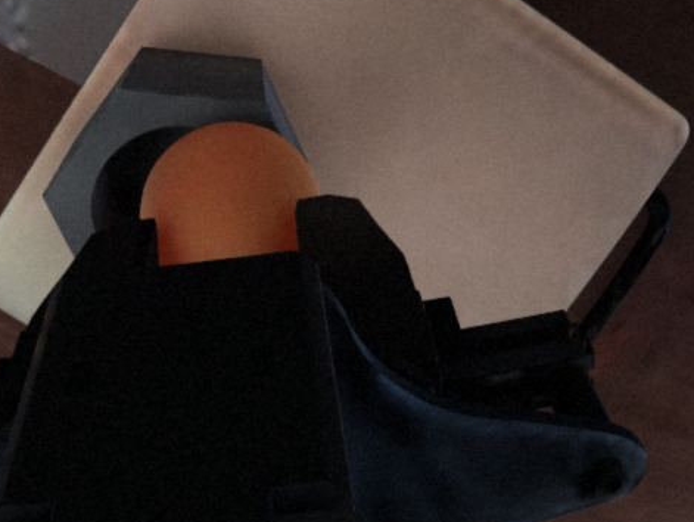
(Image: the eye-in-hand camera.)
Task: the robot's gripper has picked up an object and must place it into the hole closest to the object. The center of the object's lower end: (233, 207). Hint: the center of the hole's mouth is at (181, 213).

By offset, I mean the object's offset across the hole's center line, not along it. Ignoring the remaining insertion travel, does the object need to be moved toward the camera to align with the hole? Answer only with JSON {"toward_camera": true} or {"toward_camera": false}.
{"toward_camera": false}
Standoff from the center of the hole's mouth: 1.5 mm
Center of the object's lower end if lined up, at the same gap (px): (181, 216)
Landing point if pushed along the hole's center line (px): (233, 204)
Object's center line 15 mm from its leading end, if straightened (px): (232, 234)
